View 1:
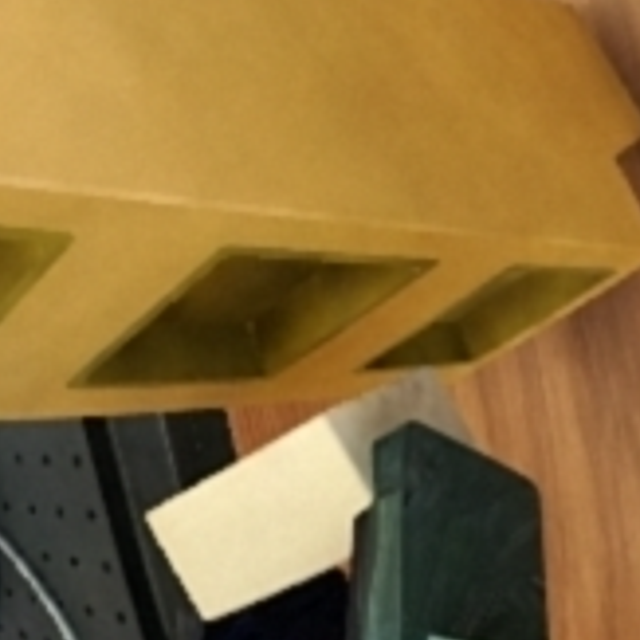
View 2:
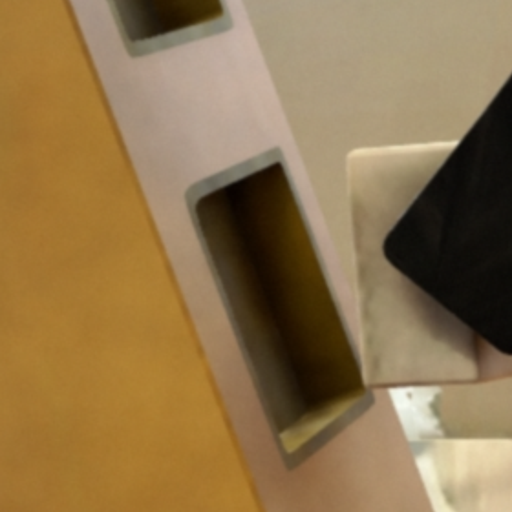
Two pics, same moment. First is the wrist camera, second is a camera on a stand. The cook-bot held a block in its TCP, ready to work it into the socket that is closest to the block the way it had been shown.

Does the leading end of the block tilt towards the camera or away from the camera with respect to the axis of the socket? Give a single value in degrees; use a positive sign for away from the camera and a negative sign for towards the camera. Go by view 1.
-10
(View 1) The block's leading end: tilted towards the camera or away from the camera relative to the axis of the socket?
towards
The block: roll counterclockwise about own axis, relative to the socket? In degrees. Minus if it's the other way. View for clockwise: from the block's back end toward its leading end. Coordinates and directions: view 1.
-10
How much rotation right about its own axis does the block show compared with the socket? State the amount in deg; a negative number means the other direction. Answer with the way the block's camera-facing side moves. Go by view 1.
10
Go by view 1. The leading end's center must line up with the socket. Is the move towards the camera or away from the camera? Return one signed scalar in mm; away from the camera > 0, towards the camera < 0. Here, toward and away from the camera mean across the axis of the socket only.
-0.3
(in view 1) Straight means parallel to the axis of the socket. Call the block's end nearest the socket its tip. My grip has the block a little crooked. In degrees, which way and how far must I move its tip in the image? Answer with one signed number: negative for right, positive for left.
-9°
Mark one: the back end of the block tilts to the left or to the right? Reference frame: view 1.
right
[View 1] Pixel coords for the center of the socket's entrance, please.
(251, 327)
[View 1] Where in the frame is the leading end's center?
(289, 439)
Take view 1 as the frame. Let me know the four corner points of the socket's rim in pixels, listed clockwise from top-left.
(75, 384), (227, 255), (426, 266), (267, 376)
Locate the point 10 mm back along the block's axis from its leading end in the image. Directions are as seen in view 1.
(330, 510)
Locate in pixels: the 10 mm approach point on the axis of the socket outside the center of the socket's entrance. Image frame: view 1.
(276, 400)
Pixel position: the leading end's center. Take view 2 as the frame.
(389, 267)
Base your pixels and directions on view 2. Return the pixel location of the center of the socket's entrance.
(283, 302)
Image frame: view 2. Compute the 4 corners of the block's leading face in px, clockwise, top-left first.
(342, 147), (415, 154), (433, 377), (361, 391)
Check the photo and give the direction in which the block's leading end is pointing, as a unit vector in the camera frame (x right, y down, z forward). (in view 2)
[-0.96, 0.08, 0.26]
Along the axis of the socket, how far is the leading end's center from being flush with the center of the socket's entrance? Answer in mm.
15.0 mm
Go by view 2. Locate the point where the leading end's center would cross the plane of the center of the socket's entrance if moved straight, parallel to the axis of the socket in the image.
(283, 304)
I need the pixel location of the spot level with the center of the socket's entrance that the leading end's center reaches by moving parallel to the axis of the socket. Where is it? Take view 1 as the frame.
(251, 328)
